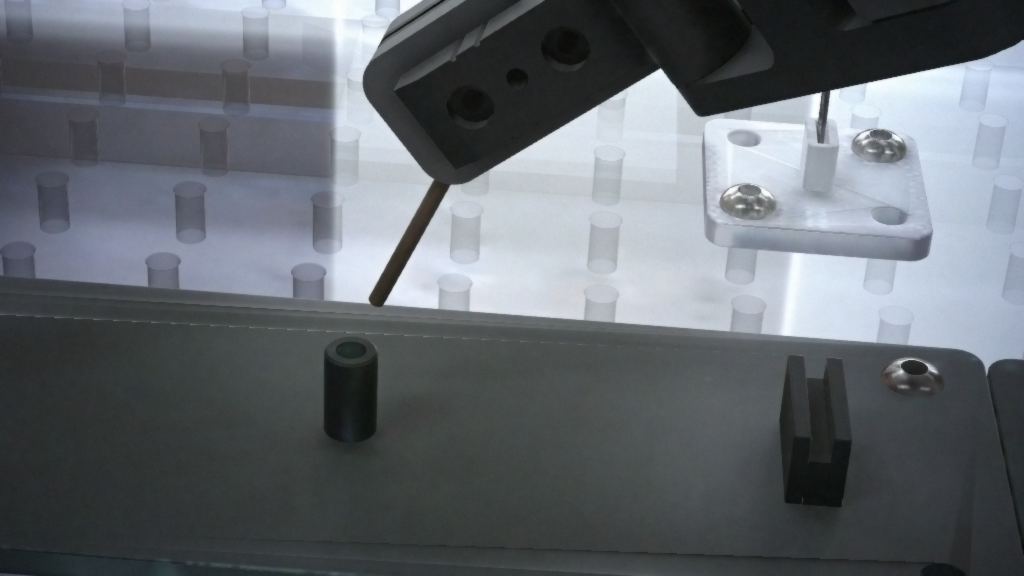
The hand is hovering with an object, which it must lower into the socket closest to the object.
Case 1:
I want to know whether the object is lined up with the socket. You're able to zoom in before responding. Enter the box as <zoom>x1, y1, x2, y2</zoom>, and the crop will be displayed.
<zoom>240, 120, 520, 400</zoom>
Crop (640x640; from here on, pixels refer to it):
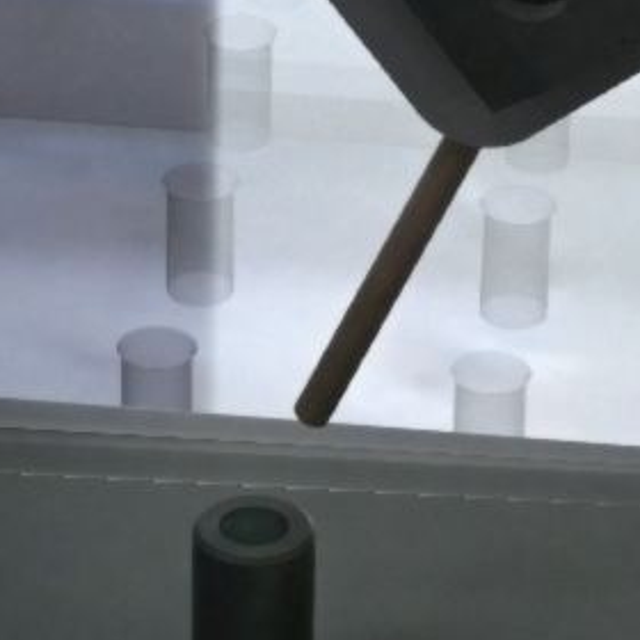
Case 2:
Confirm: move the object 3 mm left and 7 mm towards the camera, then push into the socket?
Not yet. Tilt the object's back end 23° left and 4° away from the camera, pivoting on its bottom. Then make that move, and slide it straight in.
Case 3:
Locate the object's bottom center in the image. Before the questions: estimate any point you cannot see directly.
(309, 416)
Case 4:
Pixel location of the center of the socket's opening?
(254, 525)
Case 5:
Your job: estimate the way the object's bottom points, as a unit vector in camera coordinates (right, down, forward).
[-0.44, 0.74, 0.52]
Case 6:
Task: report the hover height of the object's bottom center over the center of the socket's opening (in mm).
4 mm
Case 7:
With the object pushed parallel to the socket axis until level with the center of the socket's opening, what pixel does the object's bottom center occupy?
(308, 470)
